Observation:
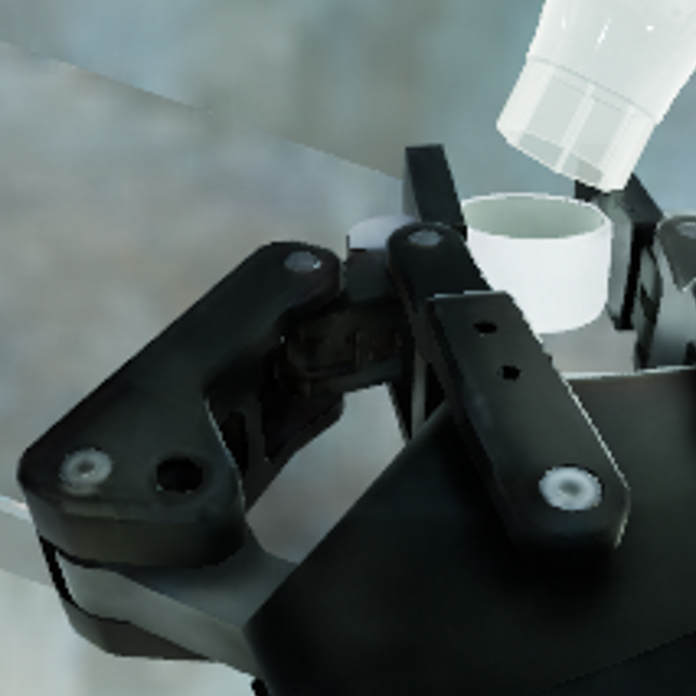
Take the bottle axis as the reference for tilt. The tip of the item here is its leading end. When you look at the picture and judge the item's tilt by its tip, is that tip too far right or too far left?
The tip is too far left.
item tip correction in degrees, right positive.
24
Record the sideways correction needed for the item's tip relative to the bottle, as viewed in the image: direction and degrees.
Right, 24°
